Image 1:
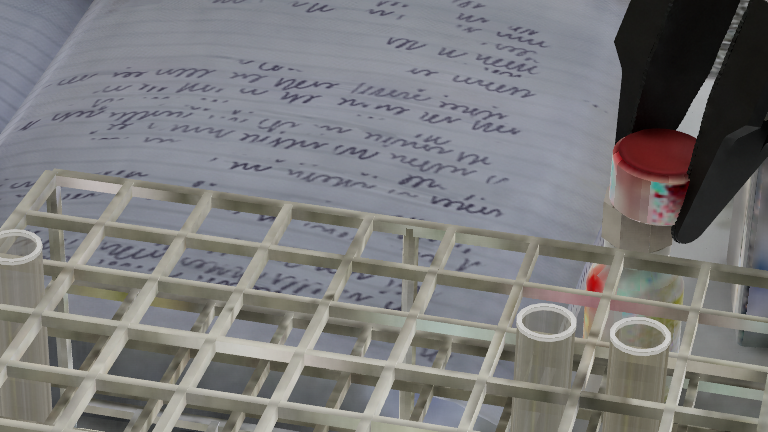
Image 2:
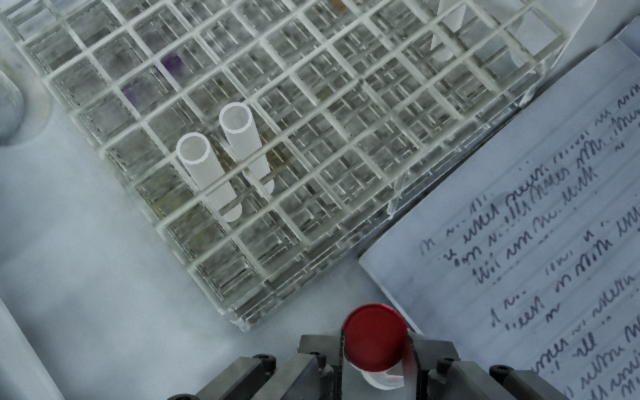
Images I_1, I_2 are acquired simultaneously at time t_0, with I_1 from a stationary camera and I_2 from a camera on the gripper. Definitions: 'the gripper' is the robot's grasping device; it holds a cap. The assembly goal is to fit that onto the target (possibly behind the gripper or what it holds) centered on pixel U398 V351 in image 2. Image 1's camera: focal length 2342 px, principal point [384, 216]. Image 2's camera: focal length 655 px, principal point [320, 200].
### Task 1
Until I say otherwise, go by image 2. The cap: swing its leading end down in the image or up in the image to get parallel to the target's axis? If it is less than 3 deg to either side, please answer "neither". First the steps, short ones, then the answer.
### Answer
Leading end at [372, 340]
10 mm back along its center line: [373, 337]
If it were straight, that would be at [374, 337]
The difference has a component of 0.1 px up in the image
At about 3.04 px/mm, that's 0.1 / 3.04 = 0.0 mm
Its rear end leans asin(0.0 / 10) = 0° that way
Answer: neither

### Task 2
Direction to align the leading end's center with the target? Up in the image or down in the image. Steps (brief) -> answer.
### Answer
Leading end at [372, 340], target at [398, 351]
Gap along the axis ≈ 5.1 mm
Pushed straight on, it lands at [372, 341]
Its miss has a component of 9.6 px up in the image
Scale that way ≈ 2.87 px/mm
Offset = 9.6 / 2.87 = 3.3 mm
Answer: down

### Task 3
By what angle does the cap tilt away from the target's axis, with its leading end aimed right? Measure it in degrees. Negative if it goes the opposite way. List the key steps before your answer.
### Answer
Leading end at [372, 340]
10 mm back along its center line: [373, 337]
If it were straight, that would be at [374, 337]
The difference has a component of 1.1 px left
At about 2.99 px/mm, that's 1.1 / 2.99 = 0.4 mm
Its rear end leans asin(0.4 / 10) = 2° that way, so its leading end points right
Answer: +2

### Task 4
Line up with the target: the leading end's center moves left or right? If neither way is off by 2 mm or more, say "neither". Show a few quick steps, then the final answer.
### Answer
Leading end at [372, 340], target at [398, 351]
Gap along the axis ≈ 5.1 mm
Pushed straight on, it lands at [372, 341]
Its miss has a component of 26.3 px left
Scale that way ≈ 2.81 px/mm
Offset = 26.3 / 2.81 = 9.4 mm
Answer: right
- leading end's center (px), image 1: [658, 200]
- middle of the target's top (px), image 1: [640, 197]
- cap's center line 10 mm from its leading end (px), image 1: [662, 162]
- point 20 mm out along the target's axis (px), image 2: [404, 346]
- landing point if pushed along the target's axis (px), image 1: [657, 219]

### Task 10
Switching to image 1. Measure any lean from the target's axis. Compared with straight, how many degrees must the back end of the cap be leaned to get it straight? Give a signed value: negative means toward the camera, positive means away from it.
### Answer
+2°

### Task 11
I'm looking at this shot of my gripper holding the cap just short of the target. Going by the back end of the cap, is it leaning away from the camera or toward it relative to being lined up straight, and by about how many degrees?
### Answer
Toward the camera, 2°
